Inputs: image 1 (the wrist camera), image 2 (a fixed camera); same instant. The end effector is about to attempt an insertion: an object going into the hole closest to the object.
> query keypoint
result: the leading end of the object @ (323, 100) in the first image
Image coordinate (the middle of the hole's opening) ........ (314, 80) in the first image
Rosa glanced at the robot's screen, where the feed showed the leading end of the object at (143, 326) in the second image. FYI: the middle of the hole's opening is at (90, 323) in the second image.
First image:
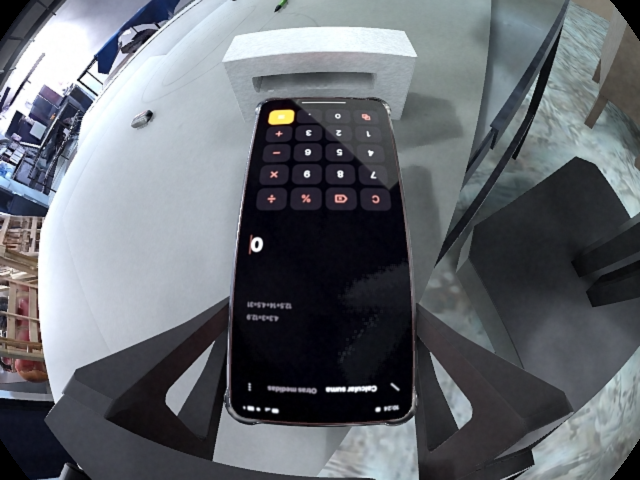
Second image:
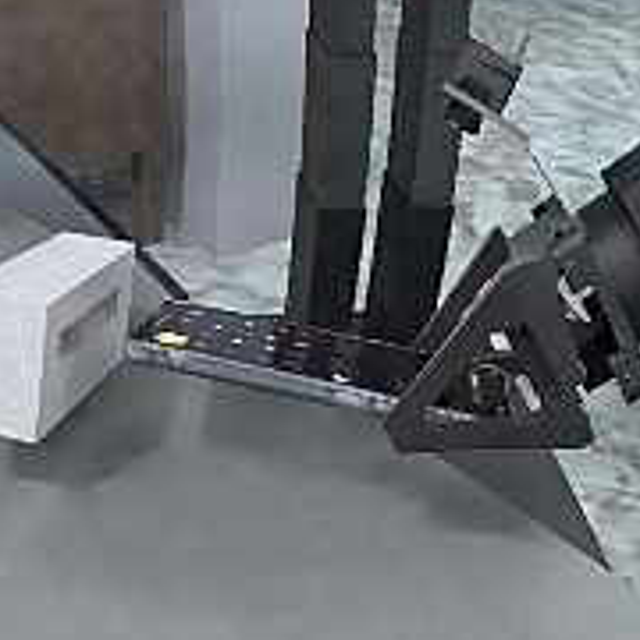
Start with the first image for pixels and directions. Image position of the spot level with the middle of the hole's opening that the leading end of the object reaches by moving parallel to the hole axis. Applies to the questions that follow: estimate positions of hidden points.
(323, 78)

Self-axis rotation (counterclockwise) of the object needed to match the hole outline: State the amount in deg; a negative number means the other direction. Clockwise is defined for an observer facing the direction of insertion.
1

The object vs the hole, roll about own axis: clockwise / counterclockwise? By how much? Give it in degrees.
Clockwise, 1°

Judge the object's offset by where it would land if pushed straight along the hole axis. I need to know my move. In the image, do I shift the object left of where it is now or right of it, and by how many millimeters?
Left of it, 5.5 mm

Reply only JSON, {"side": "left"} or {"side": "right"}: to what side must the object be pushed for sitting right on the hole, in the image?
{"side": "left"}

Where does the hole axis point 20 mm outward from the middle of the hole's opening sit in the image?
(313, 99)

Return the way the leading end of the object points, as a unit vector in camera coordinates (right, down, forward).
[0.01, -0.95, 0.33]

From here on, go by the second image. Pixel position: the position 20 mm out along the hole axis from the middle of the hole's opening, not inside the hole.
(133, 331)

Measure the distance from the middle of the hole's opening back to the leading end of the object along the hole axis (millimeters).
22.7 mm

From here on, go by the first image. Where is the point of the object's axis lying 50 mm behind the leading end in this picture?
(322, 167)

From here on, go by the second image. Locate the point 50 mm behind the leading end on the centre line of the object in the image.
(253, 349)

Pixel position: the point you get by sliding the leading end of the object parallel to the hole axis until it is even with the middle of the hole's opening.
(95, 316)

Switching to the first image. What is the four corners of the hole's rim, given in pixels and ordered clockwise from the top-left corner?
(251, 77), (378, 73), (375, 89), (255, 93)

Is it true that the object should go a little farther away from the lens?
Yes

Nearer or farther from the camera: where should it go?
farther
